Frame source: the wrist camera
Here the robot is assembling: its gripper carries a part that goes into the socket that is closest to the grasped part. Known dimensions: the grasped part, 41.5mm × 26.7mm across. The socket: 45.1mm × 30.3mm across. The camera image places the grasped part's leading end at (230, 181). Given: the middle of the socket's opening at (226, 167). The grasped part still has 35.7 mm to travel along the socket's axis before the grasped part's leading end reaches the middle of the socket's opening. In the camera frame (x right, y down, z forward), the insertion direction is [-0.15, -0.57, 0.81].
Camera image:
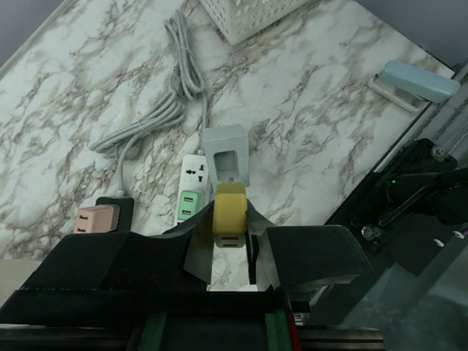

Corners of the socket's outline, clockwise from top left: (212, 153), (237, 149), (239, 178), (218, 182)
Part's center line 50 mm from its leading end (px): (230, 227)
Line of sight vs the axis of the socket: 32°
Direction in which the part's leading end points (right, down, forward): [-0.01, -0.75, 0.66]
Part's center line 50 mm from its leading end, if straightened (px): (239, 218)
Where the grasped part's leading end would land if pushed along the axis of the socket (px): (227, 164)
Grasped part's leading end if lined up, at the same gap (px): (230, 183)
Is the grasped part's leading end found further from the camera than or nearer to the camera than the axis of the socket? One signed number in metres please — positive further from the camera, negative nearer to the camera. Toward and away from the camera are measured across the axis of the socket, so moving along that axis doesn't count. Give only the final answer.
-0.004
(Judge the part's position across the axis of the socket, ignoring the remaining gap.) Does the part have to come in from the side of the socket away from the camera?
No
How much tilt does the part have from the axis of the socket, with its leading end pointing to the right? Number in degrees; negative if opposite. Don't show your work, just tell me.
10
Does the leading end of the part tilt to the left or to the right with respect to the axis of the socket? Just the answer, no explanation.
Right
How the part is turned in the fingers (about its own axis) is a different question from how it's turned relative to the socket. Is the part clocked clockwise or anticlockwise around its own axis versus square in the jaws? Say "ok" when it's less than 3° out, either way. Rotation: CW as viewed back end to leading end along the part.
Clockwise
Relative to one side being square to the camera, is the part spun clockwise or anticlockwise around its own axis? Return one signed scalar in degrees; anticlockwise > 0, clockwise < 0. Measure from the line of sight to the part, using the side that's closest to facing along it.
0
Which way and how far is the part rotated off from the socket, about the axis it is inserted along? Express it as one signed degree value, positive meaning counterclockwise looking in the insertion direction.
-6°
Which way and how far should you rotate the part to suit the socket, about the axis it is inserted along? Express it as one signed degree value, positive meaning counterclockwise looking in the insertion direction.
+6°
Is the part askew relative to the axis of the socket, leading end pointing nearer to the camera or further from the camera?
Nearer
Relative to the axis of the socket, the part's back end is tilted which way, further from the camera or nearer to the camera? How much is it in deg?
Further, 12°
